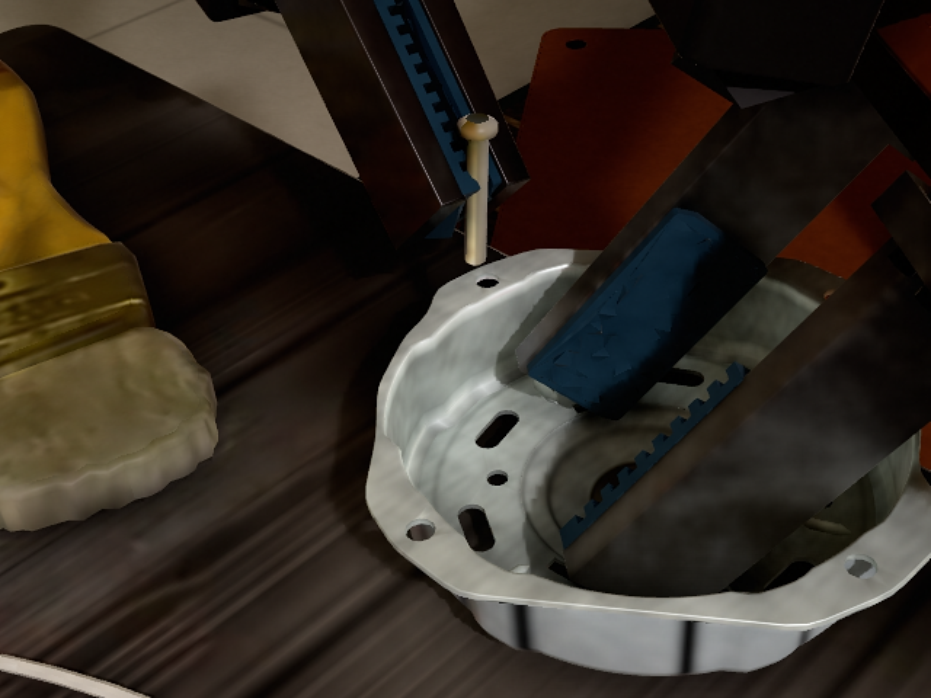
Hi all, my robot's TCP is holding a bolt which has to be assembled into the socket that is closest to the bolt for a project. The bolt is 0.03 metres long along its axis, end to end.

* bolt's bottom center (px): (475, 261)
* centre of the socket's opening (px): (487, 280)
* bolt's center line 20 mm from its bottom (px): (476, 169)
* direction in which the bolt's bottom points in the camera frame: [-0.01, 0.81, 0.59]
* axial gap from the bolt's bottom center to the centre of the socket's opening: 3 mm
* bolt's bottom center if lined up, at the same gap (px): (486, 268)
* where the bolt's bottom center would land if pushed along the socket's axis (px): (476, 273)
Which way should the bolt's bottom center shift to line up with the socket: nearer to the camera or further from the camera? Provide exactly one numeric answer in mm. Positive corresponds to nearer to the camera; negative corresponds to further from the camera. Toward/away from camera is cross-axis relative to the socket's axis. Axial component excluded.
3
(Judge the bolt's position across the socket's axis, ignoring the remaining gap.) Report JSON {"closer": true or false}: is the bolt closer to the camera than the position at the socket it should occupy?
{"closer": false}
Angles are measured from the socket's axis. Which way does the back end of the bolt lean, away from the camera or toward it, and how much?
Away from the camera, 3 degrees.
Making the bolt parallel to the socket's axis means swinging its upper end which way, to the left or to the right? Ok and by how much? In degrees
left, 4°
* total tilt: 5°
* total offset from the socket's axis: 3 mm
